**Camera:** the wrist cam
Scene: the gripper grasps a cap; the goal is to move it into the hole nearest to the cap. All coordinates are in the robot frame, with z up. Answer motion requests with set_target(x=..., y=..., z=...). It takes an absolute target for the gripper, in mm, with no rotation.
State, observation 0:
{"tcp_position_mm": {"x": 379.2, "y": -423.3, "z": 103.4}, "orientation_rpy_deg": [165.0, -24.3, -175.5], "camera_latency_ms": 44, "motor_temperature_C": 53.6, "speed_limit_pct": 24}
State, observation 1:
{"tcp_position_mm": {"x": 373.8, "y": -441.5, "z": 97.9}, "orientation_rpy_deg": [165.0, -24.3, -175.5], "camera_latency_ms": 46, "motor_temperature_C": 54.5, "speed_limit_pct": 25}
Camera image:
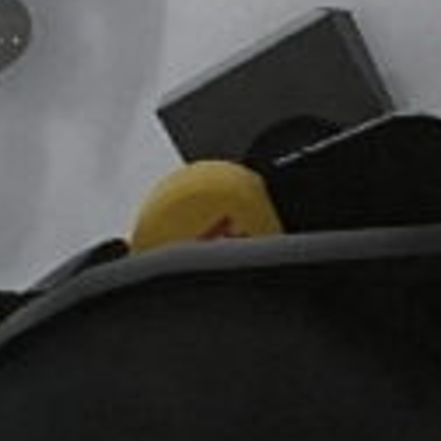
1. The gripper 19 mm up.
set_target(x=373.8, y=-441.5, z=116.9)
